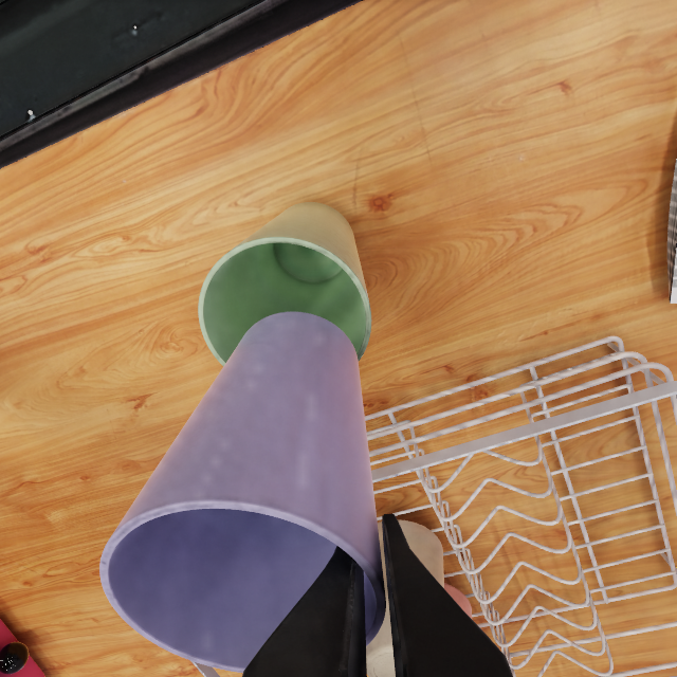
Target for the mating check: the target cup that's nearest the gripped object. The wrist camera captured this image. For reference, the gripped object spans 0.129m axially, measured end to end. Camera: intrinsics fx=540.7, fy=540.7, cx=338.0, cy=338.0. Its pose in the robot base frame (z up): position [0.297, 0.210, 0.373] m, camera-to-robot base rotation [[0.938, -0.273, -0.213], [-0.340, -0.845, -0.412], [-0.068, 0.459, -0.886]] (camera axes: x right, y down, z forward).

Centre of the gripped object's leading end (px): (298, 361)
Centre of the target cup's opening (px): (284, 321)
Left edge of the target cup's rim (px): (204, 296)
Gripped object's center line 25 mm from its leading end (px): (291, 392)
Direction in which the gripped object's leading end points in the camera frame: [0.07, -0.53, 0.84]
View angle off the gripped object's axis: 35.6°
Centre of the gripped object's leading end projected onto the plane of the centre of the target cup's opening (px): (300, 354)
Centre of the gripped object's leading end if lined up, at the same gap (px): (281, 328)

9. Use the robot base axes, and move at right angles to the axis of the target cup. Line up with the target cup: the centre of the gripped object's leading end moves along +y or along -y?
+y

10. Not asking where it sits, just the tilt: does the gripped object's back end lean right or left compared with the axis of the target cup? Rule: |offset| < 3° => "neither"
neither

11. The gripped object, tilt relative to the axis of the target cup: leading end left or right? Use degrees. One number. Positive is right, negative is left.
-1.4

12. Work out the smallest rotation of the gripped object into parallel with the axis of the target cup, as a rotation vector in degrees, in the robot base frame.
[-4, 2, 0]

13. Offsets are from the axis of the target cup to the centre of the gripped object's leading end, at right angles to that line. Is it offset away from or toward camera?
Away

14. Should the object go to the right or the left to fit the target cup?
It should go to the left.

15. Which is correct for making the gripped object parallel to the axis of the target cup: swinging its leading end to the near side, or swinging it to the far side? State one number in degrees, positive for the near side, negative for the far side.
-4.6

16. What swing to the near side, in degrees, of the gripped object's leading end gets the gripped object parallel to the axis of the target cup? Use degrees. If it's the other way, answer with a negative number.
-4.6

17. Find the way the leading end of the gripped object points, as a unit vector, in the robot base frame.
[0.03, 0.08, -1.00]
